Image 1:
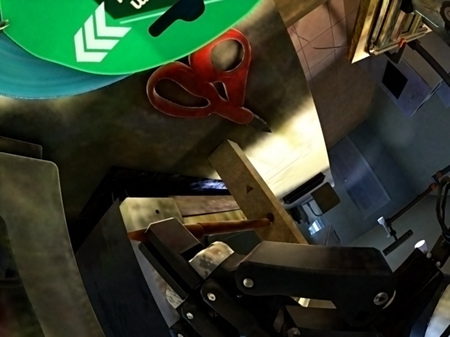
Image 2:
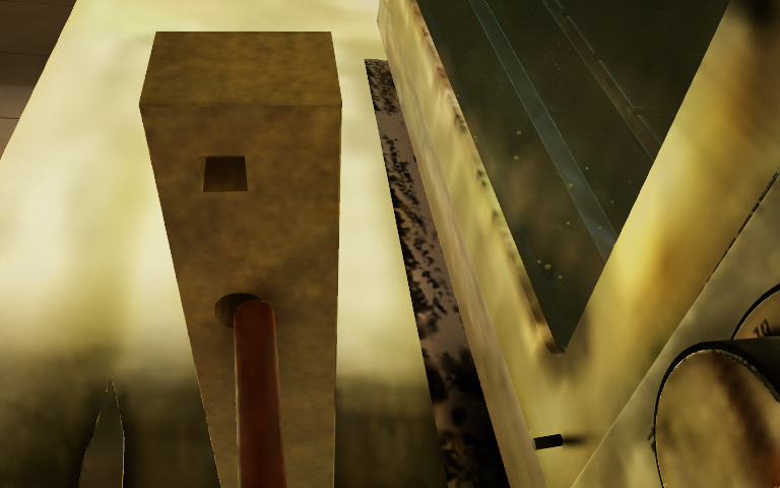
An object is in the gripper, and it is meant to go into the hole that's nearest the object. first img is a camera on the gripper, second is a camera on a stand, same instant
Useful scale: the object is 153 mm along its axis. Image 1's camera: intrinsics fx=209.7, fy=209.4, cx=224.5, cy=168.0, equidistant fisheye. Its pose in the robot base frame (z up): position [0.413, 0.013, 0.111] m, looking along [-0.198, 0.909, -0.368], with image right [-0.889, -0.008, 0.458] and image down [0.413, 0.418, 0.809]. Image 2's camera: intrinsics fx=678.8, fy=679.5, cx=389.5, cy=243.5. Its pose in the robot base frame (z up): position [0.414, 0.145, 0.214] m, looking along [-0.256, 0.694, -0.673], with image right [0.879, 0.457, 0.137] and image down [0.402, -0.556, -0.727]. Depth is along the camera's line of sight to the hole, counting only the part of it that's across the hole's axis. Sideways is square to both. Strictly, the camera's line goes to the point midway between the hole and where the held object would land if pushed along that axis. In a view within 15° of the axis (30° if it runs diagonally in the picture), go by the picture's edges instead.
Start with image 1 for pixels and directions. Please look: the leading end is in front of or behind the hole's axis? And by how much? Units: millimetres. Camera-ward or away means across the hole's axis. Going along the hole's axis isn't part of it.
2 mm behind

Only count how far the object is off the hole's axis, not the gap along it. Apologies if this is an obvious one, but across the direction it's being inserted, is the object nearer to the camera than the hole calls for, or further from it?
further

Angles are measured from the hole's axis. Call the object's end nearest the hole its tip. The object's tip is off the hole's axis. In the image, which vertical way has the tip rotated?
Down

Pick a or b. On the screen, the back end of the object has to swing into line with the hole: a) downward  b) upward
a

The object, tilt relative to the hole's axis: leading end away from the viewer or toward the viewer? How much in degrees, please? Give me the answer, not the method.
4° toward

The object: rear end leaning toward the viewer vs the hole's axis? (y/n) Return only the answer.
no
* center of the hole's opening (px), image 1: [268, 217]
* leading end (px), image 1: [267, 222]
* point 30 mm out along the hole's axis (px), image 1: [258, 221]
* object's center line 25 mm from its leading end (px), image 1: [256, 224]
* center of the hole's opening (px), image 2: [240, 311]
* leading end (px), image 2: [253, 309]
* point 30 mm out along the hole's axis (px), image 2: [237, 428]
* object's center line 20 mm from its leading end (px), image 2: [257, 391]
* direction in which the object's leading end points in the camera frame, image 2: [-0.16, -0.76, 0.62]
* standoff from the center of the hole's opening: 3 mm
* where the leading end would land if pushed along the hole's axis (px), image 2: [254, 299]
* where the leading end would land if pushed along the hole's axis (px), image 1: [268, 222]
